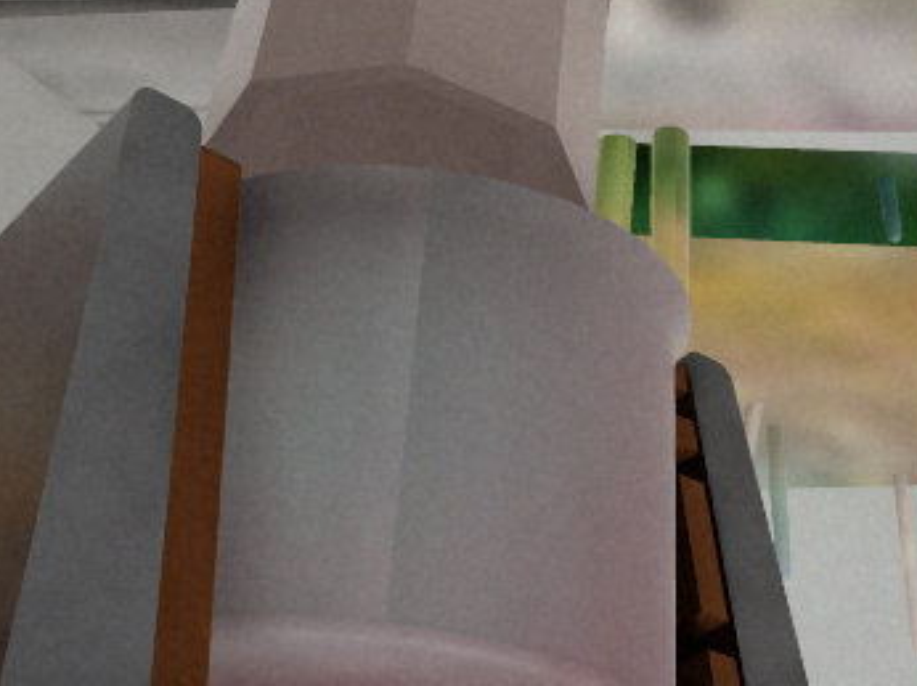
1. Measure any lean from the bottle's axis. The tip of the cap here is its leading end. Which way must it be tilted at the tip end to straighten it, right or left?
right

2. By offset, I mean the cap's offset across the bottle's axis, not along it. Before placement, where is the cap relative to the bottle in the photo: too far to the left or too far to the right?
It's too far to the right.

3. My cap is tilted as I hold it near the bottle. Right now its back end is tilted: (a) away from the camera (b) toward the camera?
a
